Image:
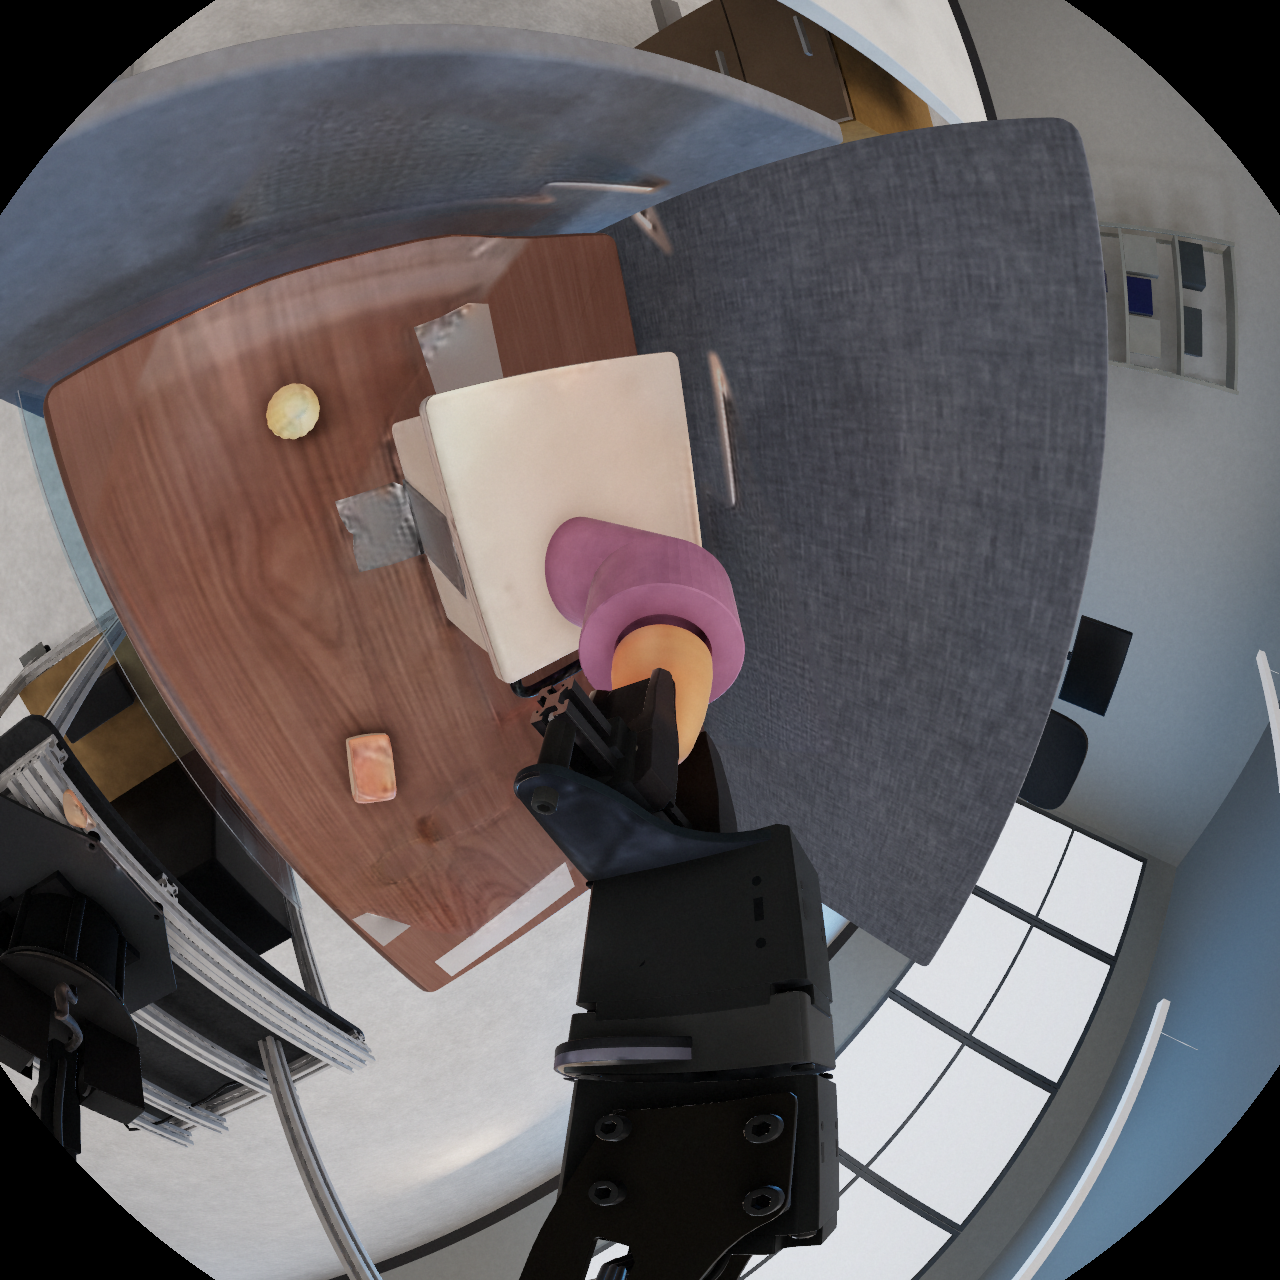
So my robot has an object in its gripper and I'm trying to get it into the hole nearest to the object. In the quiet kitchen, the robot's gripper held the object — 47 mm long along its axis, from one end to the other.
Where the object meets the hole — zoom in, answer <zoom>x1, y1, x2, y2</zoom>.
<zoom>550, 570, 740, 760</zoom>
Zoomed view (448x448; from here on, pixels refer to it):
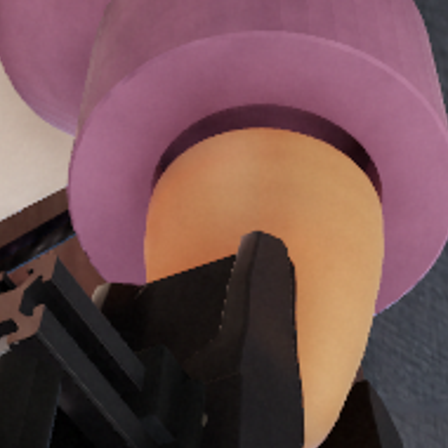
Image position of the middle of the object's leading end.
(262, 223)
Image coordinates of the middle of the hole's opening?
(263, 204)
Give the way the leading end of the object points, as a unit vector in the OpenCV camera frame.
[0.04, -0.59, 0.81]
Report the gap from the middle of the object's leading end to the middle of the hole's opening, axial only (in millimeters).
7.8 mm
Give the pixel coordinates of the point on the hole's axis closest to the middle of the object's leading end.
(263, 235)
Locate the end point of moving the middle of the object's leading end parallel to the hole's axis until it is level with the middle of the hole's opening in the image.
(262, 192)
